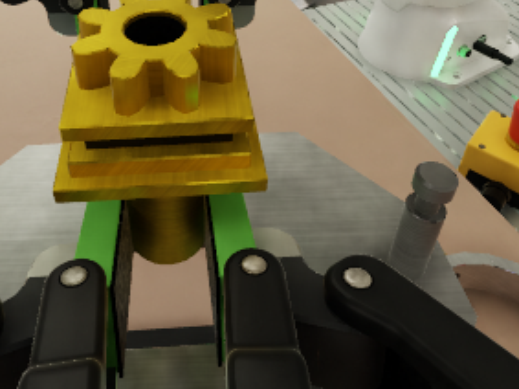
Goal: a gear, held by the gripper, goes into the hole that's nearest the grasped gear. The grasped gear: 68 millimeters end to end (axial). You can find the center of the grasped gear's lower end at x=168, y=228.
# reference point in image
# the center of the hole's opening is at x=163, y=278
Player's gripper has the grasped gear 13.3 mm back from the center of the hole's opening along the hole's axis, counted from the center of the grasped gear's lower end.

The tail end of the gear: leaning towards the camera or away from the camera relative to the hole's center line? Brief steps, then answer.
Lower end at x=168, y=228
50 mm back along its center line: x=159, y=93
If it were straight, that would be at x=158, y=87
The difference has a component of 6.3 px towards the camera
At about 2.82 px/mm, that's 6.3 / 2.82 = 2.2 mm
Its tail end leans asin(2.2 / 50) = 3° that way, so its lower end points away from the camera
Answer: towards
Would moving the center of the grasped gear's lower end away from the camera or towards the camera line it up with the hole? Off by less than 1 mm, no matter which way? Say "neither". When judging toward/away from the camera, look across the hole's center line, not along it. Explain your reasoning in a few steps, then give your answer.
Lower end at x=168, y=228, hole at x=163, y=278
Gap along the axis ≈ 13.3 mm
Pushed straight in, it lands at x=170, y=257
Its miss has a component of 20.7 px away from the camera
Scale that way ≈ 3.19 px/mm
Offset = 20.7 / 3.19 = 6.5 mm
Answer: towards
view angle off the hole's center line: 32°
